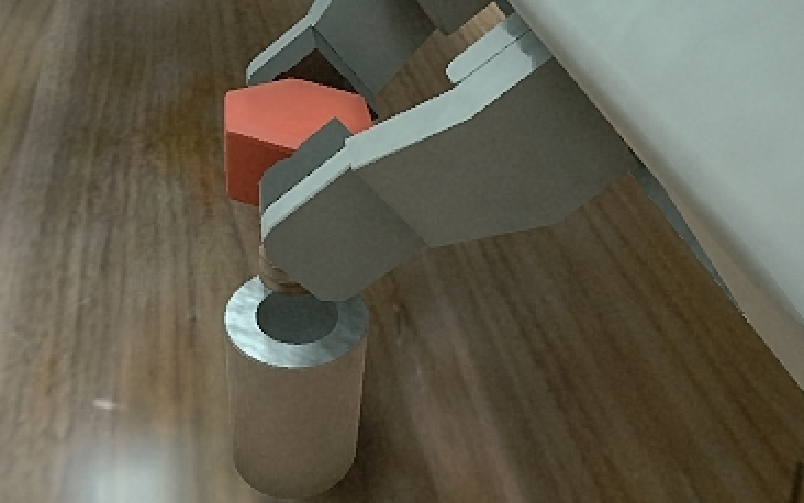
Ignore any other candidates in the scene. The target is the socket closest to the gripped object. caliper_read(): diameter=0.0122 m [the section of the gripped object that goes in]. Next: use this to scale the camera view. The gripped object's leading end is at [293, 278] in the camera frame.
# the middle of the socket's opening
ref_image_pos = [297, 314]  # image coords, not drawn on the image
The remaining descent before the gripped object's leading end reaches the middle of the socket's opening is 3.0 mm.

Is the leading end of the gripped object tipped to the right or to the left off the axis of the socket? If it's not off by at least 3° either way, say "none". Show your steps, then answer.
Leading end at [293, 278]
30 mm back along its center line: [298, 134]
If it were straight, that would be at [294, 141]
The difference has a component of 3.8 px to the right
At about 6.32 px/mm, that's 3.8 / 6.32 = 0.6 mm
Its tail end leans asin(0.6 / 30) = 1° that way, so its leading end points to the left
Final answer: none
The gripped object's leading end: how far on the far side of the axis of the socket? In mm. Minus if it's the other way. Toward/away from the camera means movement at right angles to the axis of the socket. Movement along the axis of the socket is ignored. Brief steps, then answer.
Leading end at [293, 278], socket at [297, 314]
Gap along the axis ≈ 3.0 mm
Pushed straight in, it lands at [292, 290]
Its miss has a component of 23.6 px further from the camera
Scale that way ≈ 3.81 px/mm
Offset = 23.6 / 3.81 = 6.2 mm
Final answer: 6.2
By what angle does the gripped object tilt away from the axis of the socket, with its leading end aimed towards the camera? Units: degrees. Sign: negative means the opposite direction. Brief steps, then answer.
Leading end at [293, 278]
30 mm back along its center line: [298, 134]
If it were straight, that would be at [294, 141]
The difference has a component of 7.3 px further from the camera
At about 3.37 px/mm, that's 7.3 / 3.37 = 2.2 mm
Its tail end leans asin(2.2 / 30) = 4° that way, so its leading end points nearer to the camera
Final answer: 4
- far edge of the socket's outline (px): [297, 286]
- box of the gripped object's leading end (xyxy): [259, 259, 326, 300]
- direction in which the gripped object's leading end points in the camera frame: [-0.15, 0.81, 0.57]
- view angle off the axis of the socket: 45°
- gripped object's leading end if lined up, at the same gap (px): [297, 302]
